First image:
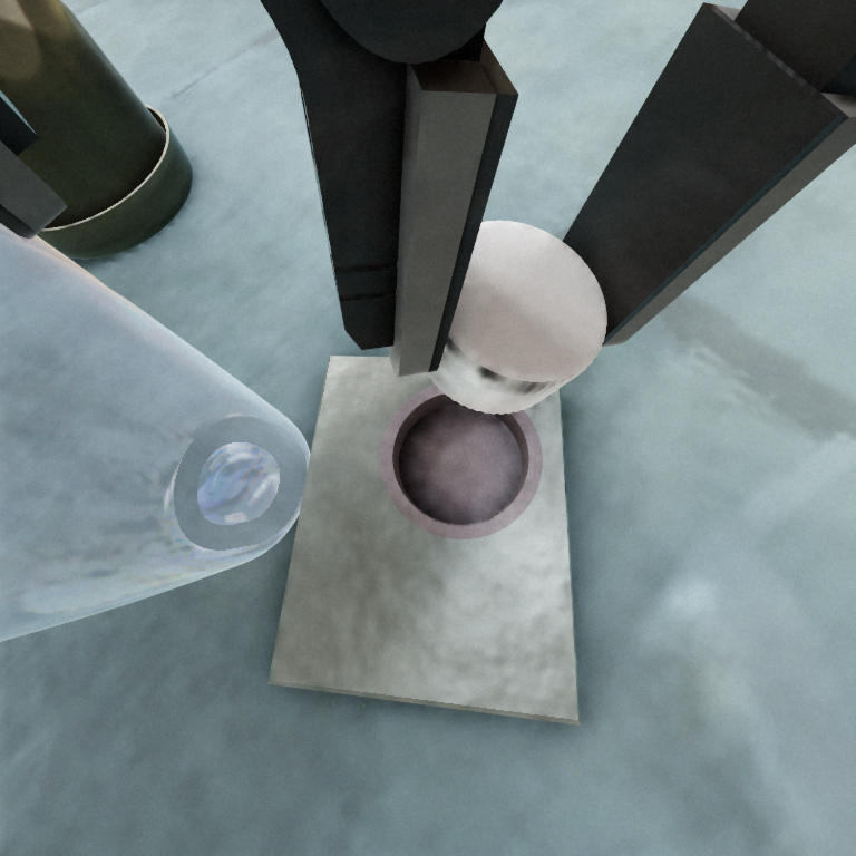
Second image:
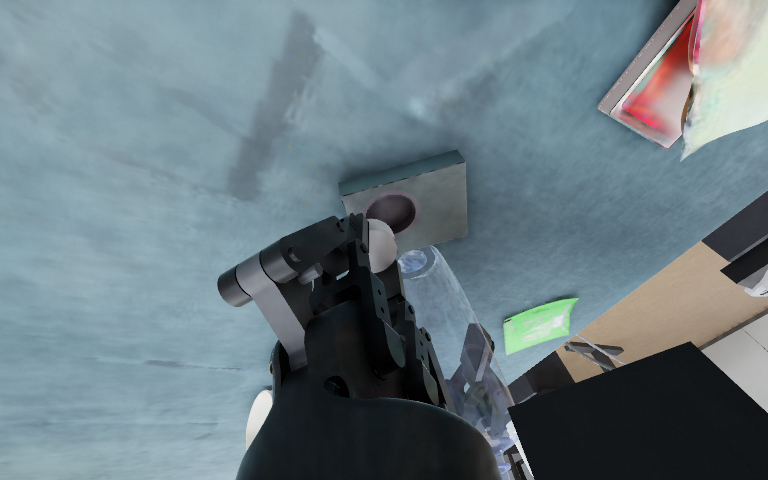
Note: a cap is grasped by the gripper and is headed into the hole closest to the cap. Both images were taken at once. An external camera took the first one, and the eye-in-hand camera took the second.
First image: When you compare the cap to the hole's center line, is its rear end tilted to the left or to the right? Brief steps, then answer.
Leading end at [488, 344]
10 mm back along its center line: [508, 315]
If it were straight, that would be at [493, 313]
The difference has a component of 14.3 px to the right
At about 5.61 px/mm, that's 14.3 / 5.61 = 2.5 mm
Its rear end leans asin(2.5 / 10) = 14° that way, so its leading end points to the left
Answer: Right
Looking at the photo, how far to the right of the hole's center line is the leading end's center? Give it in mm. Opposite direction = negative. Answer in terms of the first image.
3.3
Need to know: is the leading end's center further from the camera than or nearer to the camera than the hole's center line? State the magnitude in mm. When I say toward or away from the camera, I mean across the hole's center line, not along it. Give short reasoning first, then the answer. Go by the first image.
The first image: leading end at [488, 344], hole at [459, 454]
The second image: leading end at [369, 240], hole at [390, 215]
Let g be the gap along the axis, d the offset away from the first image's camera, and s the offset to the right in the first image
s ≈ 3.3 mm
In the first image it looks 23.4 mm out along the axis: 0.22 g + 0.97 d - 0.09 s = 23.4
In the second image it looks 10.7 mm out along the axis: 0.64 g - 0.12 d - 0.76 s = 10.7
Solving: g = 24.2 mm, d = 18.9 mm
Answer: 18.9 mm further
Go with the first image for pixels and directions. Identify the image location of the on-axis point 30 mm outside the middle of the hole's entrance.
[461, 416]
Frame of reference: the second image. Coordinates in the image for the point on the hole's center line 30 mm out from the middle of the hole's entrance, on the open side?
[400, 244]
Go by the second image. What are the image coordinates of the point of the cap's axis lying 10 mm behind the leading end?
[371, 247]
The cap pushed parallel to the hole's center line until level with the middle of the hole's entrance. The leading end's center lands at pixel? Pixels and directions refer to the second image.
[364, 217]
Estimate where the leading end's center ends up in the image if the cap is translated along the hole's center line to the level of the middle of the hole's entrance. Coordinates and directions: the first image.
[480, 391]
